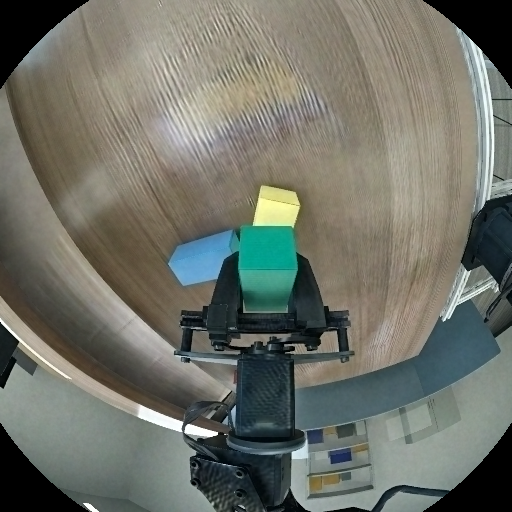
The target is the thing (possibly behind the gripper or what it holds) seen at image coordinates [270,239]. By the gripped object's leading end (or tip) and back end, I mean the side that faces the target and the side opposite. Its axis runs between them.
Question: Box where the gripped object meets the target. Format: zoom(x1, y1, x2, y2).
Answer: zoom(170, 170, 330, 330)
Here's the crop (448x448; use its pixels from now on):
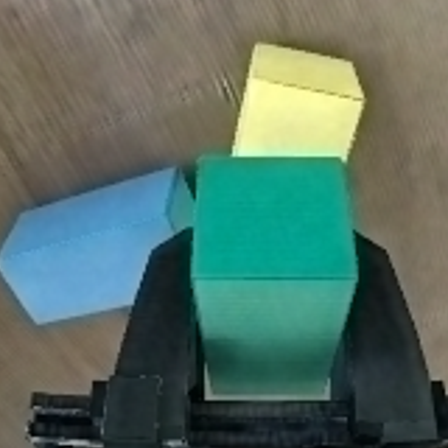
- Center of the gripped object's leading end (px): [269, 240]
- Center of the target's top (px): [282, 193]
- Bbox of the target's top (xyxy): [210, 75, 368, 287]
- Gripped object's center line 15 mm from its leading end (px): [269, 294]
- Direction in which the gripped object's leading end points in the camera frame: [0.02, -0.82, 0.57]
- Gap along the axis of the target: 18 mm
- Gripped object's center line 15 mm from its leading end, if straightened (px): [269, 280]
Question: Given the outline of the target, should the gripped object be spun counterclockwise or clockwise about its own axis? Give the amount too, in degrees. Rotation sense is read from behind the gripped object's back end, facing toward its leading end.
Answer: 11 deg clockwise
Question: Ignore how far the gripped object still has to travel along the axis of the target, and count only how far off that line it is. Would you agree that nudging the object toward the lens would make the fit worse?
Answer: No
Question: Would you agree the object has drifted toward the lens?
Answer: No
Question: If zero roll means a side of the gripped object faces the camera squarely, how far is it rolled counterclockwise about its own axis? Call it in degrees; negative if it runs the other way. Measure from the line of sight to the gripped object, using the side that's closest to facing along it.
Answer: -1
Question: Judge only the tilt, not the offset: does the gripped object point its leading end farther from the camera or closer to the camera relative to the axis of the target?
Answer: Closer
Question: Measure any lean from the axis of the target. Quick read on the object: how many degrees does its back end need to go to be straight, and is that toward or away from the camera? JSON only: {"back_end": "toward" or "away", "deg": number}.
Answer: {"back_end": "toward", "deg": 19}
